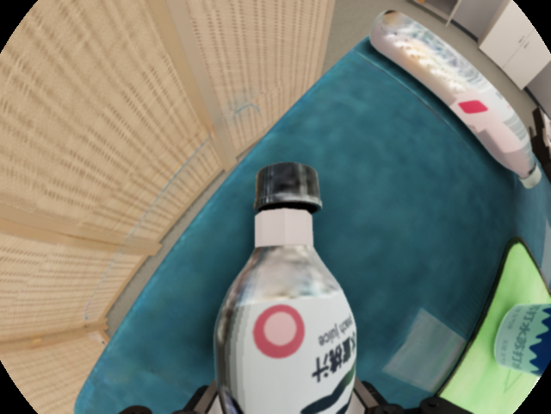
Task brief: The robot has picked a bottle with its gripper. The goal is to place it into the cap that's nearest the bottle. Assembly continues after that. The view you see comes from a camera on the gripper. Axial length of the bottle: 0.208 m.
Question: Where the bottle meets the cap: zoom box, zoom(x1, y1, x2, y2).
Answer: zoom(120, 144, 390, 414)
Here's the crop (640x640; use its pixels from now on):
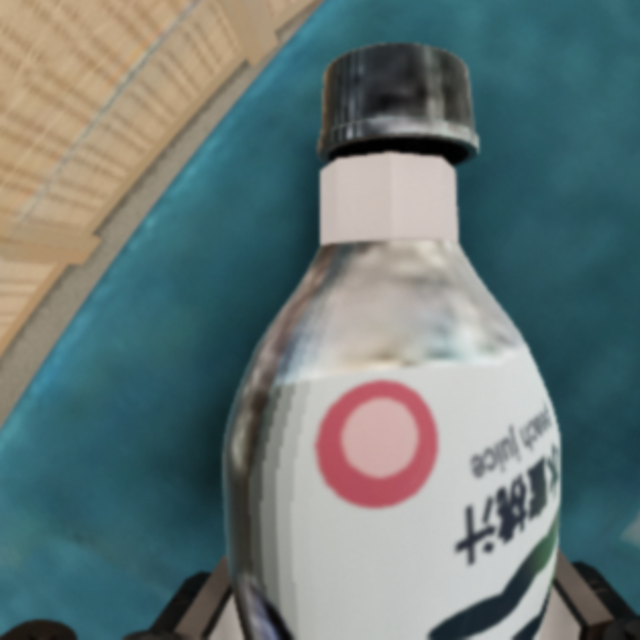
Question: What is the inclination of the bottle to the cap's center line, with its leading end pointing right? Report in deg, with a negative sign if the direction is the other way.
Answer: 0
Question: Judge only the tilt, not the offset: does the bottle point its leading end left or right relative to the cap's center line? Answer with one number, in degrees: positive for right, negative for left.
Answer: 0
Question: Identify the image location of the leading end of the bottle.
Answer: (387, 169)
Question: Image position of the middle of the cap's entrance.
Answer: (398, 157)
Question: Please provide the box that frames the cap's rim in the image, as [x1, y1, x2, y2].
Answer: [327, 136, 469, 173]
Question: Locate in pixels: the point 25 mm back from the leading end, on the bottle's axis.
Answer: (390, 291)
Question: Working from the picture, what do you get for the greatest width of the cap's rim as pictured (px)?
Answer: 142
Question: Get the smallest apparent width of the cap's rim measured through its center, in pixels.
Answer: 36
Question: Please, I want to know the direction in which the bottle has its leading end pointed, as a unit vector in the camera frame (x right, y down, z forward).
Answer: [-0.01, -0.96, 0.27]
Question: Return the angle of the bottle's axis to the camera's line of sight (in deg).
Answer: 77
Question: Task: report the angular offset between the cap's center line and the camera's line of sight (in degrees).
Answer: 75
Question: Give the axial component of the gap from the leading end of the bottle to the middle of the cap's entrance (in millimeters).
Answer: 2
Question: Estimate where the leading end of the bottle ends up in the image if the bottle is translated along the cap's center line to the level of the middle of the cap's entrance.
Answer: (387, 158)
